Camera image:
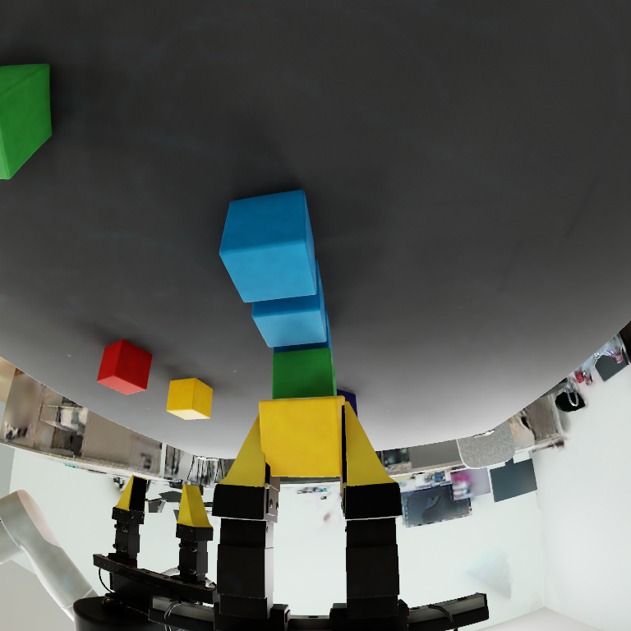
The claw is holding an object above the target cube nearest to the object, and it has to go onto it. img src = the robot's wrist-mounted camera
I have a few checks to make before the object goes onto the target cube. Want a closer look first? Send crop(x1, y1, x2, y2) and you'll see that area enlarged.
crop(190, 240, 430, 480)
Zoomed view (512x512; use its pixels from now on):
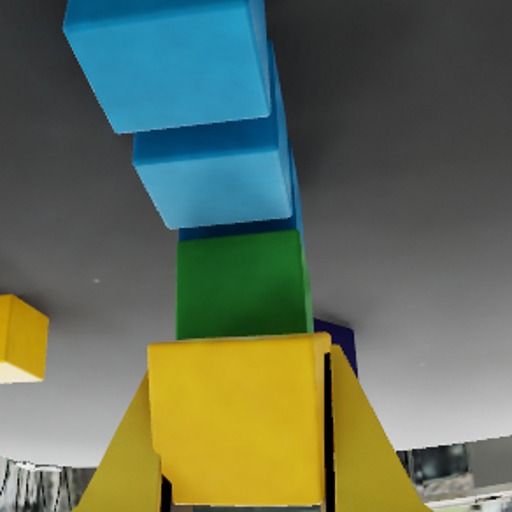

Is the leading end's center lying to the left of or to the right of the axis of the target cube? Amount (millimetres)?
5.0 mm right

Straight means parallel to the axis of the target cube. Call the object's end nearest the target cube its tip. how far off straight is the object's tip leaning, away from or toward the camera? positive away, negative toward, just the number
-19°

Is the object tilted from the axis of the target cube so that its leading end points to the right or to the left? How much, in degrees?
1° left

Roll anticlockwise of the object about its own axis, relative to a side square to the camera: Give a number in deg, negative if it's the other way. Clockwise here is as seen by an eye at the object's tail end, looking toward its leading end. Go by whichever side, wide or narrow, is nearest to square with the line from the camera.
13

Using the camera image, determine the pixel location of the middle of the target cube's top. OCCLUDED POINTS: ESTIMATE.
(217, 193)

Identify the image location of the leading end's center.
(245, 337)

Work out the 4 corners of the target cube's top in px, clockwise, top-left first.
(129, 163), (279, 147), (293, 219), (166, 231)

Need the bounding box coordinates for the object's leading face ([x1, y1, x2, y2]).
[145, 331, 330, 343]

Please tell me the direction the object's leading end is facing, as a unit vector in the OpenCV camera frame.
[-0.06, -0.97, 0.23]

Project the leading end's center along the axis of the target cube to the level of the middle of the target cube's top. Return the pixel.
(240, 192)
